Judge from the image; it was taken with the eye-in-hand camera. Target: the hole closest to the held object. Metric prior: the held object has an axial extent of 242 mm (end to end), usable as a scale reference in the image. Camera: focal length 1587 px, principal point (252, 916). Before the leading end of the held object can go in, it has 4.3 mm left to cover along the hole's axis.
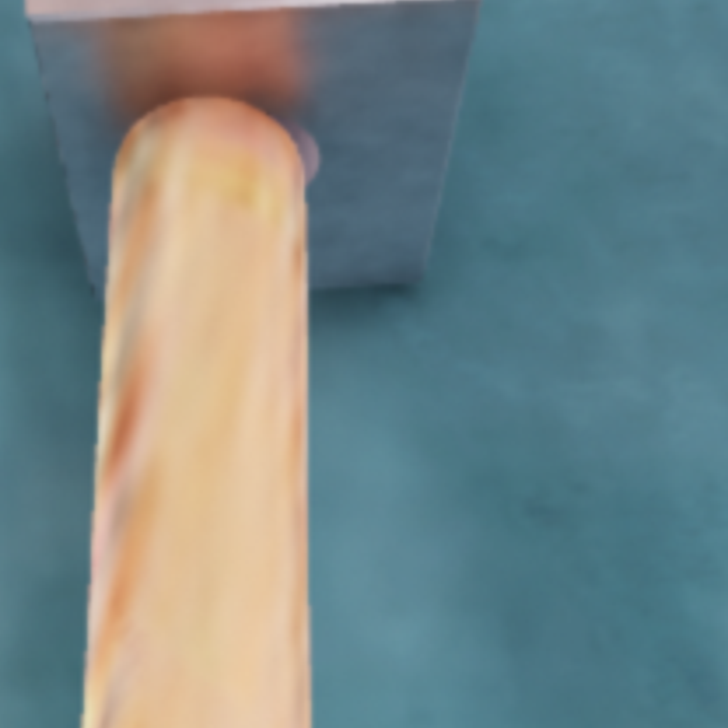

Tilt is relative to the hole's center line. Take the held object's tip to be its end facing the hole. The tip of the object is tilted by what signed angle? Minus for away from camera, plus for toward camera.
-20°

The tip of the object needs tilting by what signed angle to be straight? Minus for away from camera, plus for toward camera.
+20°

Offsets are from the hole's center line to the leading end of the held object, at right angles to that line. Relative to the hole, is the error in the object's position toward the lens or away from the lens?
Toward the lens

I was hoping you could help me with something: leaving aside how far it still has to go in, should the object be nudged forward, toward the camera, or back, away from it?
back

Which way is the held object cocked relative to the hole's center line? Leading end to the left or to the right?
right

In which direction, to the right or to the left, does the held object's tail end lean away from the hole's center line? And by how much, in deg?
3° left
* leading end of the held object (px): (209, 174)
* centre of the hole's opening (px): (220, 165)
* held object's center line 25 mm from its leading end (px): (206, 313)
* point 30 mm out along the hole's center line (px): (232, 373)
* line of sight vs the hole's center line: 61°
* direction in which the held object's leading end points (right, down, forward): [0.00, -0.92, 0.40]
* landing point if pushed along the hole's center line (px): (207, 144)
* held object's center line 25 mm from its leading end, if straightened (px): (219, 351)
